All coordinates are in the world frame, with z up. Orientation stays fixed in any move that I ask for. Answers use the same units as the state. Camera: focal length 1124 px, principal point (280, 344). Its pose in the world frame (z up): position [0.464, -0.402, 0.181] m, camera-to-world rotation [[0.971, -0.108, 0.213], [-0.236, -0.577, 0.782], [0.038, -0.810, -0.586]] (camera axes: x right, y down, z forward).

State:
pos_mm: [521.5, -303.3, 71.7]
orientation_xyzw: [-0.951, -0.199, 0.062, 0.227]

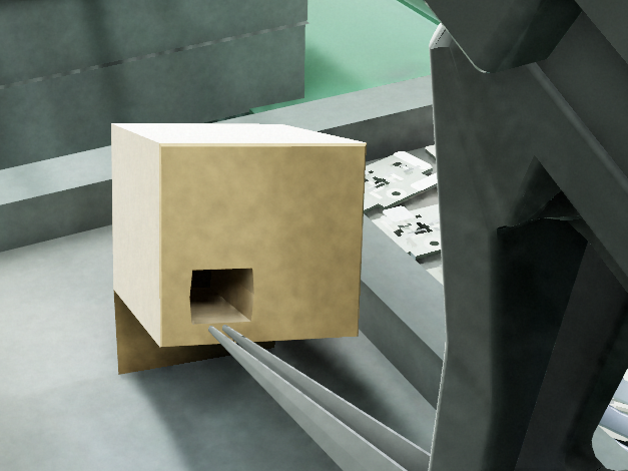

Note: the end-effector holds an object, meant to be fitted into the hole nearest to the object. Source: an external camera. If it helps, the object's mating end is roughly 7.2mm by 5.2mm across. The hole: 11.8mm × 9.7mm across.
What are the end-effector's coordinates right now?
[521.5, -303.3, 71.7]
